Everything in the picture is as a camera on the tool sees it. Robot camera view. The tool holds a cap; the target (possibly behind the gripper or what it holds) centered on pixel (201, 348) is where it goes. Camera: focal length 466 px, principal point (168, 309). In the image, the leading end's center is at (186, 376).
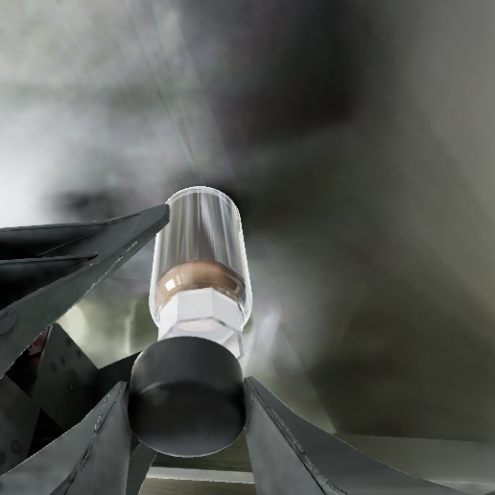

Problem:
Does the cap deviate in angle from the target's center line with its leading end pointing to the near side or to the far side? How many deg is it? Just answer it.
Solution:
Far side, 3 deg

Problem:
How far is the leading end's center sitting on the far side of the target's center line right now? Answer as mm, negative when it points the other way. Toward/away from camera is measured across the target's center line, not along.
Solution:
-0.3
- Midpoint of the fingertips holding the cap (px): (184, 374)
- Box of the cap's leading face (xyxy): [131, 335, 242, 413]
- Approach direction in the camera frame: [0.04, -0.65, 0.76]
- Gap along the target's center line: 13.4 mm
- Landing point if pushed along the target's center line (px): (187, 348)
